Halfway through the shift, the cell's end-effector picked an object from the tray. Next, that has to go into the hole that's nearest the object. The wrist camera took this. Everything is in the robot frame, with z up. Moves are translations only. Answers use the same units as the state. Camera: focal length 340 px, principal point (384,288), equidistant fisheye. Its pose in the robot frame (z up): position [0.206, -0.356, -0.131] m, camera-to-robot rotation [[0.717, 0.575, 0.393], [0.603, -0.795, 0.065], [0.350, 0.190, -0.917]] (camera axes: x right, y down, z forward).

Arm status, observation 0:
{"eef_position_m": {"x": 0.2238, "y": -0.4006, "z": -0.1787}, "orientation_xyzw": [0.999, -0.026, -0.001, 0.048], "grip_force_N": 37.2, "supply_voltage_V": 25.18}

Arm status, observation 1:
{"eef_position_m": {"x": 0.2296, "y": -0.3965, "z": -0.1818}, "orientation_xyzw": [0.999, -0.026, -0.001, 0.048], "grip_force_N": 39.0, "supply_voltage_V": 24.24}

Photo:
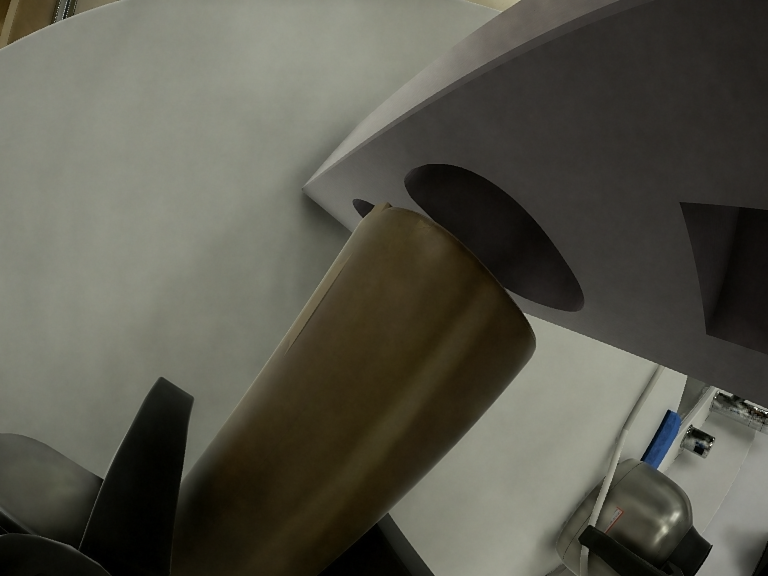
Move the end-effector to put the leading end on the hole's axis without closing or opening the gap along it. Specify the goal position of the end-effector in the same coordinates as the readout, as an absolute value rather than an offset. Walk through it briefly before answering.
Now at {"x": 0.2296, "y": -0.3965, "z": -0.1818}
Move by {"x": 0.0016, "y": 0.0000, "z": 0.0009}
x: 0.2296 + 0.0016 = 0.2312
y: -0.3965 + 0.0000 = -0.3965
z: -0.1818 + 0.0009 = -0.1809
Final answer: {"x": 0.2312, "y": -0.3965, "z": -0.1809}
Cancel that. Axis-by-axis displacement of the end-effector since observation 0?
{"x": 0.0058, "y": 0.0041, "z": -0.0031}
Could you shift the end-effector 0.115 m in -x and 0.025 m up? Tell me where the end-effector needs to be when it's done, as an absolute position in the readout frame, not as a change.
{"x": 0.1146, "y": -0.3965, "z": -0.1568}
